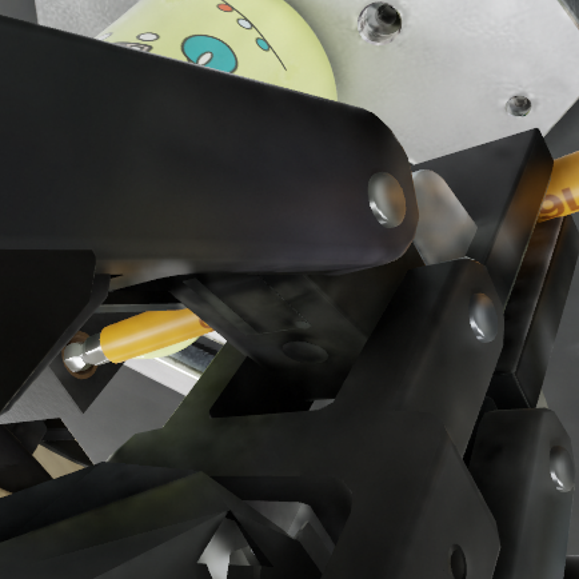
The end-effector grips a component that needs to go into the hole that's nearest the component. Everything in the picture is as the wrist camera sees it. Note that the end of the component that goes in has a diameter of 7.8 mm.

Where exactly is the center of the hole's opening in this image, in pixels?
(80, 355)
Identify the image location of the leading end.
(70, 359)
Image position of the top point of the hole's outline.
(76, 335)
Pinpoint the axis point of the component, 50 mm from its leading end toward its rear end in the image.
(279, 284)
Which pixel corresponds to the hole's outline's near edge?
(65, 357)
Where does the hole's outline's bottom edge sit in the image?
(84, 374)
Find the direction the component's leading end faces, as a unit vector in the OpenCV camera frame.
[-0.74, 0.28, 0.61]
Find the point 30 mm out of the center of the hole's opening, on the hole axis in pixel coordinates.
(184, 334)
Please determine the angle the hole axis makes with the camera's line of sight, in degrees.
40.9°
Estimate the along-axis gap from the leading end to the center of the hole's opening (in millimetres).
0.9 mm
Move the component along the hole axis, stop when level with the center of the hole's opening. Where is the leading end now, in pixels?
(68, 359)
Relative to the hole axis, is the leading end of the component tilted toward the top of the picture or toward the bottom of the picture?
Down
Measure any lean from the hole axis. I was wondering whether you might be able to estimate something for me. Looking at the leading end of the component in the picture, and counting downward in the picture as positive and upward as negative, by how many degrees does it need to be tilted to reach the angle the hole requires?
-6.5°
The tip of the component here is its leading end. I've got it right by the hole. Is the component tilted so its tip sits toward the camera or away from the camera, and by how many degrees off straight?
Tip toward the camera, 8.8°
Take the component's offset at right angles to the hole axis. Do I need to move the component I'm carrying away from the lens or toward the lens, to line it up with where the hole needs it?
I need to move it away from the lens.
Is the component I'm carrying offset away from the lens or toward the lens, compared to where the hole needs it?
It's offset toward the lens.
